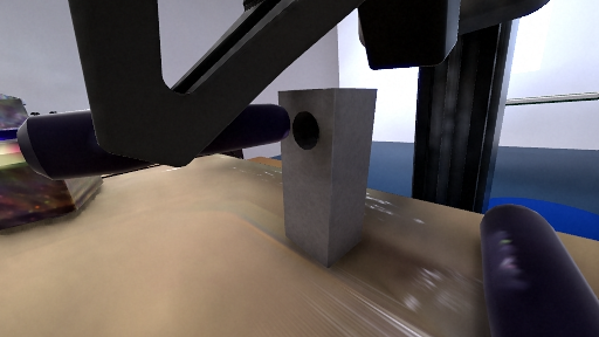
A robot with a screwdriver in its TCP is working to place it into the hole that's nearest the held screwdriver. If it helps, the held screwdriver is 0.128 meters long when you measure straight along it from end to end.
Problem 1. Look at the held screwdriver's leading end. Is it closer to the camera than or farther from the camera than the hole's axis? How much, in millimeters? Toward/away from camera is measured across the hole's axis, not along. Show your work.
Leading end at (282, 122), hole at (304, 131)
Gap along the axis ≈ 11.4 mm
Pushed straight in, it lands at (305, 119)
Its miss has a component of 2.6 px closer to the camera
Scale that way ≈ 1.74 px/mm
Offset = 2.6 / 1.74 = 1.5 mm
Answer: Closer, 1.5 mm

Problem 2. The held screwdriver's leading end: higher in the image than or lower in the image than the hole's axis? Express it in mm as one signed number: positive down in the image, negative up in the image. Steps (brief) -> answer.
Leading end at (282, 122), hole at (304, 131)
Gap along the axis ≈ 11.4 mm
Pushed straight in, it lands at (305, 119)
Its miss has a component of 11.3 px up in the image
Scale that way ≈ 2.6 px/mm
Offset = 11.3 / 2.6 = 4.3 mm
Answer: -4.3

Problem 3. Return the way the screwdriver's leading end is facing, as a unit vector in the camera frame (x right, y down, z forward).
[0.74, -0.25, 0.62]

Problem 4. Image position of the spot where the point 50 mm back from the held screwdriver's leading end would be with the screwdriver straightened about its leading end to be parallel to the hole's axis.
(79, 147)

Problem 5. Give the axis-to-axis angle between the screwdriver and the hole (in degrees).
1°
